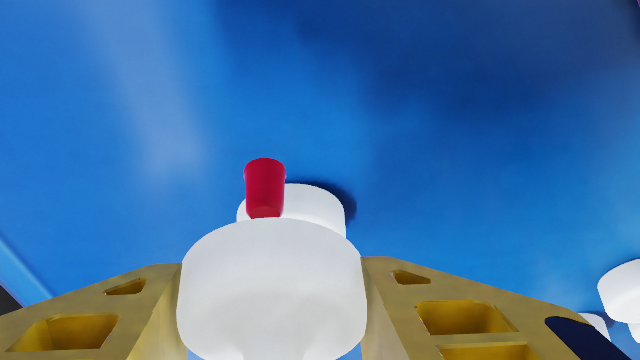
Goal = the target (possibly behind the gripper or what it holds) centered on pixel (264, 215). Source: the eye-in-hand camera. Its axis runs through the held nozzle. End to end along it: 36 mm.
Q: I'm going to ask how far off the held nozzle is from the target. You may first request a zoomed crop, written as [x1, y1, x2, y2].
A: [120, 80, 400, 360]
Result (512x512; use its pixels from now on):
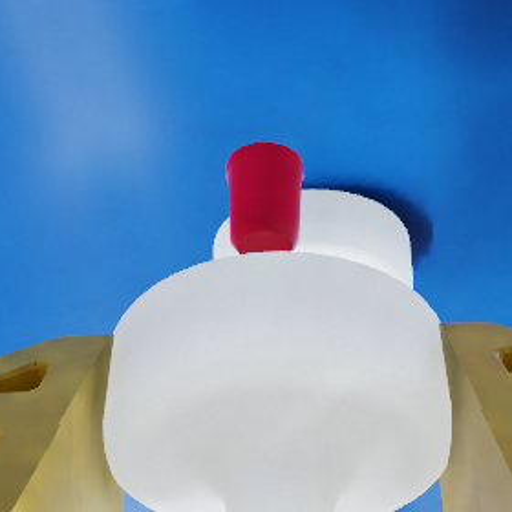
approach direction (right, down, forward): [-0.05, -0.79, 0.60]
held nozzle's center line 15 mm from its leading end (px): [280, 498]
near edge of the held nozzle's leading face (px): [281, 249]
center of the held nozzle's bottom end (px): [280, 356]
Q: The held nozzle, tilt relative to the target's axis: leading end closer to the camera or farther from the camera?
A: farther
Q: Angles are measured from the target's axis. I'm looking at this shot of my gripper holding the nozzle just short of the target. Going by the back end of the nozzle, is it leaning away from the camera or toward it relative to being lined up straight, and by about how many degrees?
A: Toward the camera, 6°
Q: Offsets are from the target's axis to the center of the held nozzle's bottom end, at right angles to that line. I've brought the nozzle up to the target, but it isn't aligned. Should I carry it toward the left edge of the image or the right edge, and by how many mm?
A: The left edge, 1.6 mm
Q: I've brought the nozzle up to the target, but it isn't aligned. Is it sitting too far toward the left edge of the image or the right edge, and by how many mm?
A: The right edge, 1.6 mm
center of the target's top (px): [264, 246]
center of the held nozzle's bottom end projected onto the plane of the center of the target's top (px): [279, 249]
